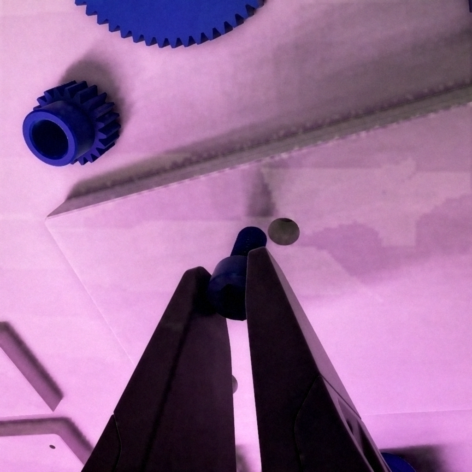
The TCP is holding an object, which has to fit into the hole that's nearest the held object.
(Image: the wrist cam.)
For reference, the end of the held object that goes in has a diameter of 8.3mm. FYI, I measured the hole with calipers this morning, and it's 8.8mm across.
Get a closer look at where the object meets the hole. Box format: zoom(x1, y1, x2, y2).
zoom(190, 170, 350, 330)
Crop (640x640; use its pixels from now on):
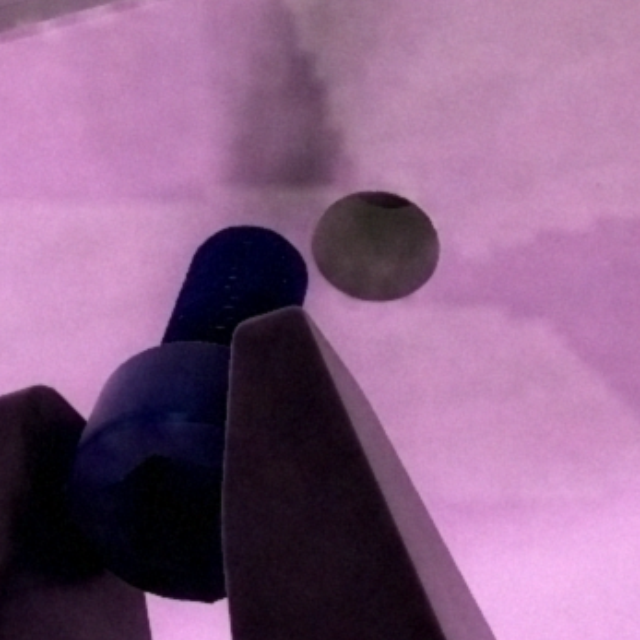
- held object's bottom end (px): (249, 275)
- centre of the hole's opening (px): (375, 248)
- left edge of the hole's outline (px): (313, 234)
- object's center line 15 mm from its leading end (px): (213, 384)
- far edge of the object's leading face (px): (239, 325)
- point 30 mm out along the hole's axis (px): (329, 516)
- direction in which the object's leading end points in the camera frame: [0.19, -0.45, 0.87]
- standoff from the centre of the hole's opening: 5.3 mm
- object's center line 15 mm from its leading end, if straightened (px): (213, 400)
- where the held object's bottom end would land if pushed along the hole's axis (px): (260, 236)
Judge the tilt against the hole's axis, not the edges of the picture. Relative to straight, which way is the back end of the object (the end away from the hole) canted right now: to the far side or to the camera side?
Camera side
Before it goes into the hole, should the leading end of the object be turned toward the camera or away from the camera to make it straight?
toward
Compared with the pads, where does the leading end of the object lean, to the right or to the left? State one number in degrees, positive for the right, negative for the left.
0
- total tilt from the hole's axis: 4°
